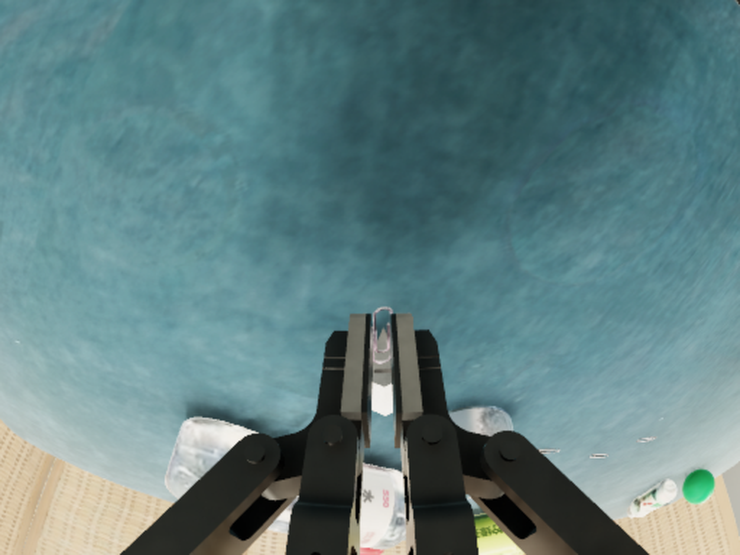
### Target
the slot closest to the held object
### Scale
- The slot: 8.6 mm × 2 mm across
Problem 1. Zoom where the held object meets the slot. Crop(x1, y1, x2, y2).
crop(320, 270, 470, 420)
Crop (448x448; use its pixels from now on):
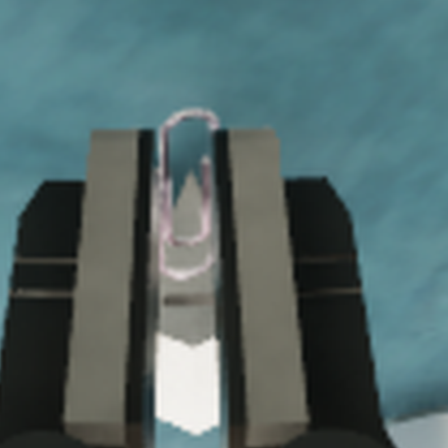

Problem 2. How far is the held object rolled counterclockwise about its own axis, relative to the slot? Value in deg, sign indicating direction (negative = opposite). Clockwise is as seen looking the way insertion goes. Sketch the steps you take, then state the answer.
Across its leading end, its midline runs from [163, 280] to [211, 271]
Matched to the slot, that would run from [163, 276] to [211, 275]
So it's rolled about 12° counterclockwise
=> 12

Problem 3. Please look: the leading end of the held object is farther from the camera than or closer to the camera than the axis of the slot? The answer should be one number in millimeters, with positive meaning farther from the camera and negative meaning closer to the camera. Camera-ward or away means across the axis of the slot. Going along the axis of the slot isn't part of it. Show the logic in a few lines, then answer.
Leading end at [187, 275], slot at [192, 300]
Gap along the axis ≈ 14.8 mm
Pushed straight in, it lands at [190, 341]
Its miss has a component of 40.7 px closer to the camera
Scale that way ≈ 6.04 px/mm
Offset = 40.7 / 6.04 = 6.7 mm
=> -6.7

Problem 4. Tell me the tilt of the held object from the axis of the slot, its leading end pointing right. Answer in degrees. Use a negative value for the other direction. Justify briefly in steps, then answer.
Leading end at [187, 275]
20 mm back along its center line: [185, 168]
If it were straight, that would be at [183, 167]
The difference has a component of 2.5 px right
At about 9.1 px/mm, that's 2.5 / 9.1 = 0.3 mm
Its tail end leans asin(0.3 / 20) = 1° that way, so its leading end points left
=> -1

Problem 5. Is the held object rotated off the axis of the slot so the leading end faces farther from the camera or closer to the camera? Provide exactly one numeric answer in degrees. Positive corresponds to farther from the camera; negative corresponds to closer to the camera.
0

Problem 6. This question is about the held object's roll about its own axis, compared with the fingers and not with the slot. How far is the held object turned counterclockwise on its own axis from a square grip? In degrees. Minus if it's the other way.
12
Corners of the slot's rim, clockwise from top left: [161, 295], [223, 293], [224, 305], [161, 307]
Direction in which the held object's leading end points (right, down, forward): [0.04, 0.76, 0.65]
